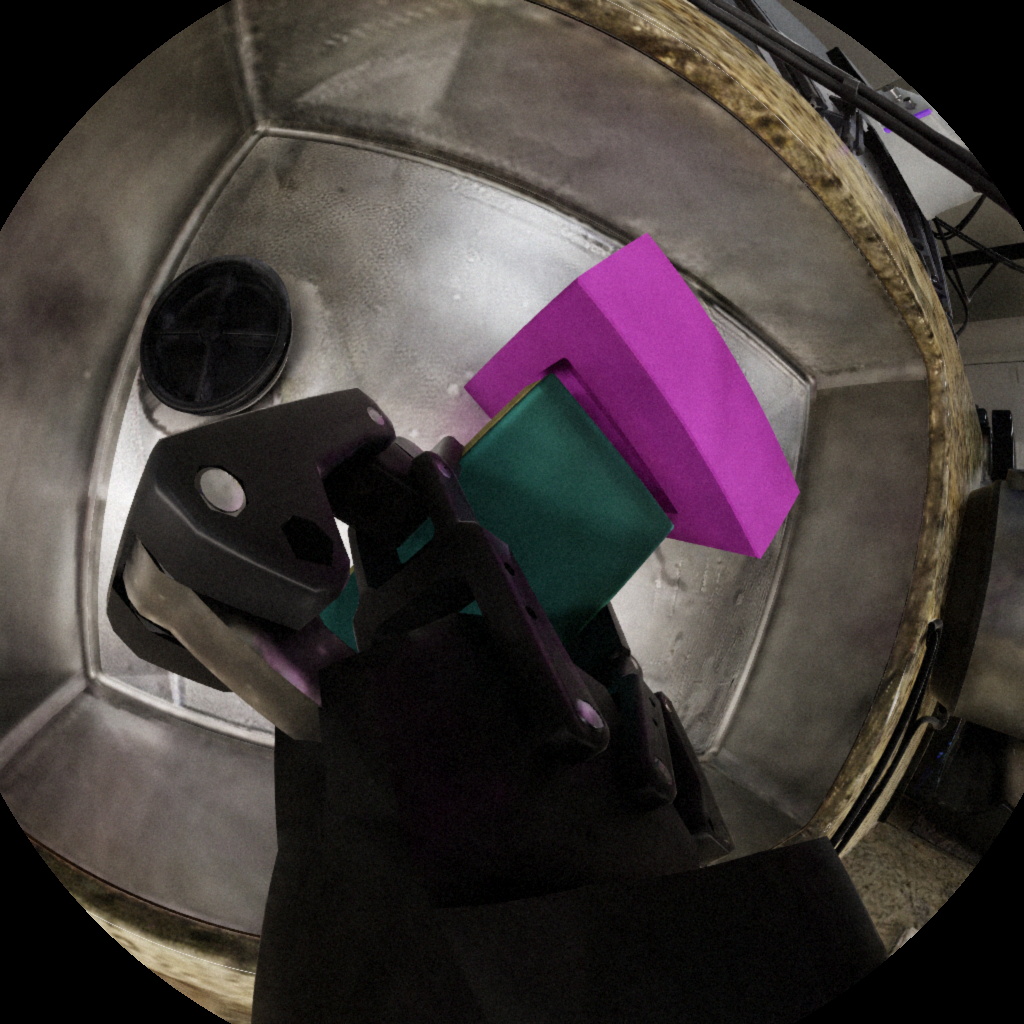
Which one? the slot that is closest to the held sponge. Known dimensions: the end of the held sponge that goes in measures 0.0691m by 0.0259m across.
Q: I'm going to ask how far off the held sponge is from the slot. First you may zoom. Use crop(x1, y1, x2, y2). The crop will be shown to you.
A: crop(410, 190, 790, 570)
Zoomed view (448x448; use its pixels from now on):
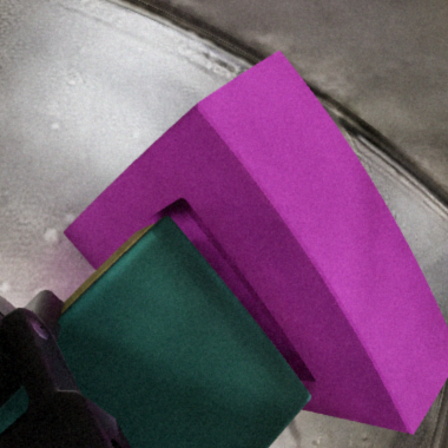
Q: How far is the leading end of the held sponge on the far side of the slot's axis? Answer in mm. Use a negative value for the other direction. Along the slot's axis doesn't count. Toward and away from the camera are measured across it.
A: -5.1
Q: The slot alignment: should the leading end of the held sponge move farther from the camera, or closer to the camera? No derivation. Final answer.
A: Farther
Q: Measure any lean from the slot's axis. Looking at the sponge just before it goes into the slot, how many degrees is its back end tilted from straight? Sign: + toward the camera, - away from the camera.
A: -6°
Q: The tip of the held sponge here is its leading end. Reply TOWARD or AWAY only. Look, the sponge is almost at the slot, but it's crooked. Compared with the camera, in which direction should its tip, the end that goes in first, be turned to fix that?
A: AWAY
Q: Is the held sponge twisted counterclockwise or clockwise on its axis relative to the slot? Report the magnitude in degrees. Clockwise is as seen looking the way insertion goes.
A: Clockwise, 1°
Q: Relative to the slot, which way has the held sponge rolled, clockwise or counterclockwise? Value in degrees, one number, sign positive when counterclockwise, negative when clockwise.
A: -1
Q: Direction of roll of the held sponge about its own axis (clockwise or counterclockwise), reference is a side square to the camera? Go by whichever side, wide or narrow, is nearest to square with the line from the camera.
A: Clockwise
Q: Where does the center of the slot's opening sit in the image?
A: [234, 298]
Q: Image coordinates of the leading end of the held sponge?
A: [229, 309]
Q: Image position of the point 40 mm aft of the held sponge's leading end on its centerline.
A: [135, 409]
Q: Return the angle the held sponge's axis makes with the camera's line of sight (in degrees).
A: 71°
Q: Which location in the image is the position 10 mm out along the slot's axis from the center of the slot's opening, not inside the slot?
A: [213, 319]
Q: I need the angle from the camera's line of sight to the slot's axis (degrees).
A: 64°
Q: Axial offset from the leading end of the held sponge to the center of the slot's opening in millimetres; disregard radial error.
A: 6.3 mm
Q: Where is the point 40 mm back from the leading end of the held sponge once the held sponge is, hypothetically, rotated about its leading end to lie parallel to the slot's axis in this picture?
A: [134, 407]
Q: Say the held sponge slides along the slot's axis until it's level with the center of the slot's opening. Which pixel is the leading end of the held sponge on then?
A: [242, 295]
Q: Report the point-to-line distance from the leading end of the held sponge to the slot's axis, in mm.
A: 5.2 mm
